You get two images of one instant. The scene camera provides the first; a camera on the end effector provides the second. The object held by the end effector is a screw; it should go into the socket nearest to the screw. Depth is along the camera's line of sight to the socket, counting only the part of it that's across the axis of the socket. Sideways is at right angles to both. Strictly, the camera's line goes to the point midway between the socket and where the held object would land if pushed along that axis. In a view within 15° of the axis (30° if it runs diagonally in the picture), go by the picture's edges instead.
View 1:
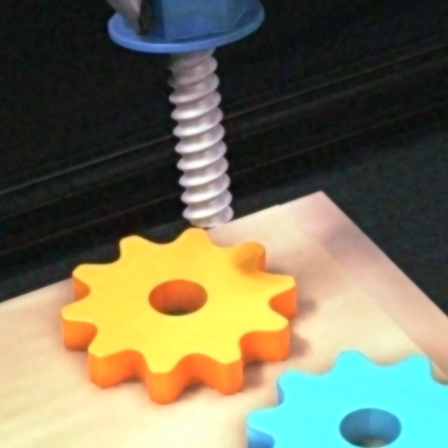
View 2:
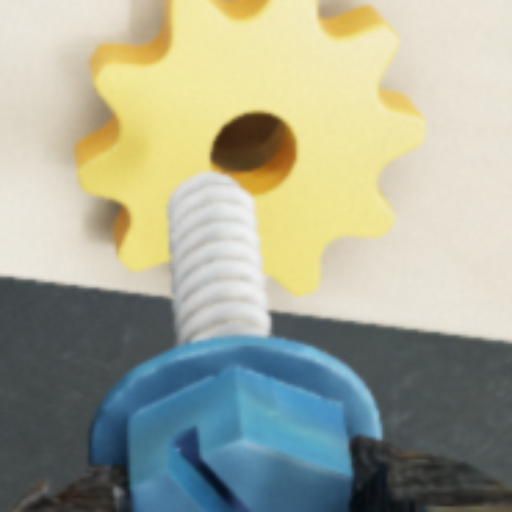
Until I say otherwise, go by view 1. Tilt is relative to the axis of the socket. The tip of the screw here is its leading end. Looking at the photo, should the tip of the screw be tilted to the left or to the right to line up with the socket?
To the left.
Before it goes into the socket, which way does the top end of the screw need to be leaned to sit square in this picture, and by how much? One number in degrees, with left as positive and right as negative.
-3°
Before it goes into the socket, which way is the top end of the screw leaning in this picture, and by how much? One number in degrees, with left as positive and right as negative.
3°
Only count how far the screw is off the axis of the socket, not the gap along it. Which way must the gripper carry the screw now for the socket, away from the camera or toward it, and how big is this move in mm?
Toward the camera, 6 mm.
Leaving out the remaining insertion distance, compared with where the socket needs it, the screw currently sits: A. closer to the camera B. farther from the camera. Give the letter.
B
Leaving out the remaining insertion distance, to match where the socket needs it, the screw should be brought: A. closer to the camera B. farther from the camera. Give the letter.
A
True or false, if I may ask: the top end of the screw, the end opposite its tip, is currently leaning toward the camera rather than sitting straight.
False
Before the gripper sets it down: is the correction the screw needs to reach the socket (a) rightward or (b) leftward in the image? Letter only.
b
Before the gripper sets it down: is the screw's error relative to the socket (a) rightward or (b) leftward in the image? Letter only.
a
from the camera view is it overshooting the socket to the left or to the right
to the right
